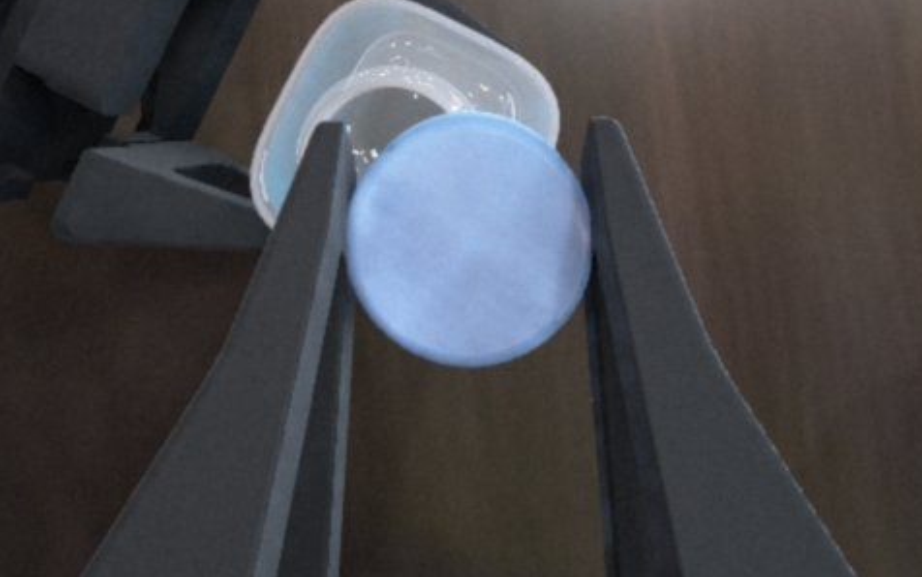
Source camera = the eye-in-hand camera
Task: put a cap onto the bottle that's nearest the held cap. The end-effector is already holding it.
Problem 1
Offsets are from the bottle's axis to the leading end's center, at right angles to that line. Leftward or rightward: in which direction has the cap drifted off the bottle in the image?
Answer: Rightward
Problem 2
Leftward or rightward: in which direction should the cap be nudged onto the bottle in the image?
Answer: Leftward
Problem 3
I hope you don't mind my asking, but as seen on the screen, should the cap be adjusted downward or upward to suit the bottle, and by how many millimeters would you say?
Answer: Upward, 5.7 mm
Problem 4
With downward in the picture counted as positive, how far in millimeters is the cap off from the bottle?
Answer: +5.7 mm
